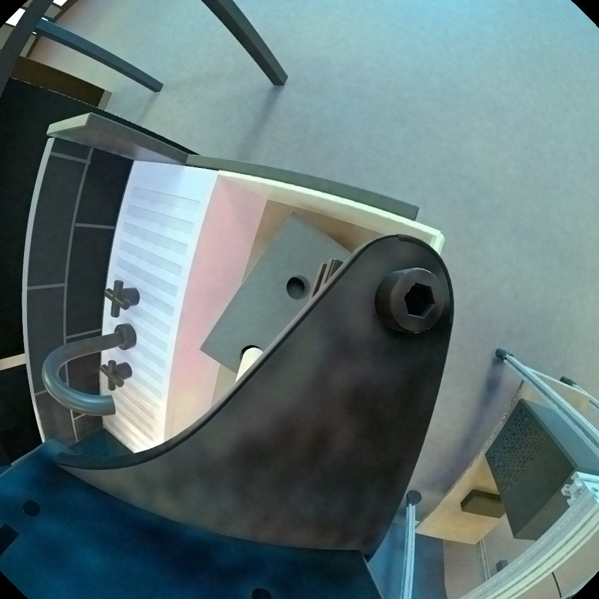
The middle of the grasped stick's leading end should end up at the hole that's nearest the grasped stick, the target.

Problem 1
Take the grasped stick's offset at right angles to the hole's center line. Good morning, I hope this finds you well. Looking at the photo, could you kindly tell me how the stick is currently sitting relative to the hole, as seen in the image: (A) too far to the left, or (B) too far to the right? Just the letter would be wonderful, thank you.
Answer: B
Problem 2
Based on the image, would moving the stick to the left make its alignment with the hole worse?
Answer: No
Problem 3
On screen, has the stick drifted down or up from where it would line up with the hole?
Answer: Up
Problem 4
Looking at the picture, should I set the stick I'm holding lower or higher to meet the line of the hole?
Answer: lower
